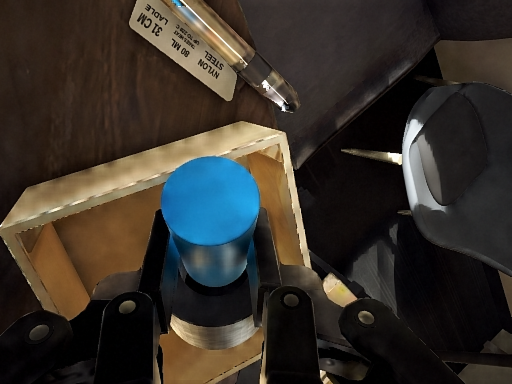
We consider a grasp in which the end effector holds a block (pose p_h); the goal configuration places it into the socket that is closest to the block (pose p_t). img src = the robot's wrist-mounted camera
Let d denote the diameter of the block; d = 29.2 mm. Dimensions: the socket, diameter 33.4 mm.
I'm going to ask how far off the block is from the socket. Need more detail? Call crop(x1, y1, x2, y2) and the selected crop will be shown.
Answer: crop(110, 130, 330, 350)
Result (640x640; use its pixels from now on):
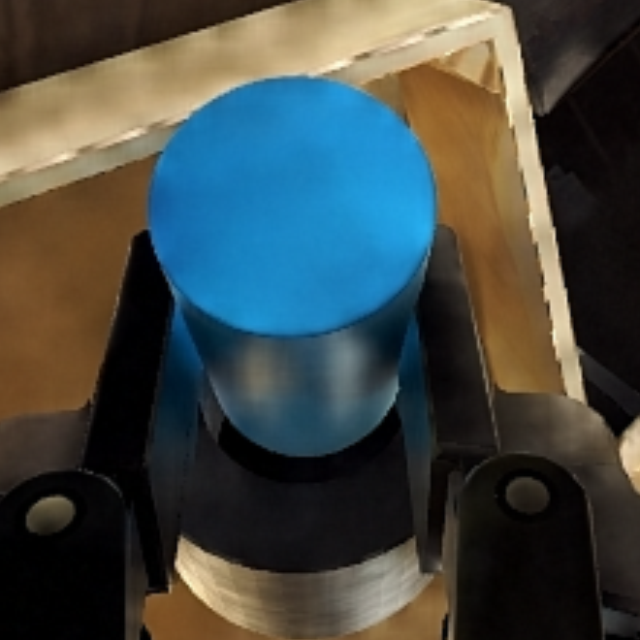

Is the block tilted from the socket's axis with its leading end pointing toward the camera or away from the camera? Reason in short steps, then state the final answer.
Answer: Leading end at (308, 361)
50 mm back along its center line: (297, 234)
If it were straight, that would be at (294, 164)
The difference has a component of 66.0 px toward the camera
At about 7.27 px/mm, that's 66.0 / 7.27 = 9.1 mm
Its back end leans asin(9.1 / 50) = 10° that way, so its leading end points away from the camera
Answer: Away

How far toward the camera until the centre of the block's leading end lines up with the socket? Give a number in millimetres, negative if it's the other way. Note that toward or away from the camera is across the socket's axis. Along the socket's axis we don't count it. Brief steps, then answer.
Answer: Leading end at (308, 361), socket at (306, 380)
Gap along the axis ≈ 6.4 mm
Pushed straight in, it lands at (309, 379)
Its miss has a component of 0.7 px away from the camera
Scale that way ≈ 5.77 px/mm
Offset = 0.7 / 5.77 = 0.1 mm
Answer: 0.1
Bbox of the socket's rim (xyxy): [200, 289, 411, 483]
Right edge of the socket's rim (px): (411, 370)
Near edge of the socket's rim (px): (314, 483)
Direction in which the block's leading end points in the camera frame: [-0.08, 0.44, 0.89]
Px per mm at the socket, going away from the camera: 5.8
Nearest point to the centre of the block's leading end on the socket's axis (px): (305, 362)
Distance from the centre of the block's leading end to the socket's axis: 0.4 mm
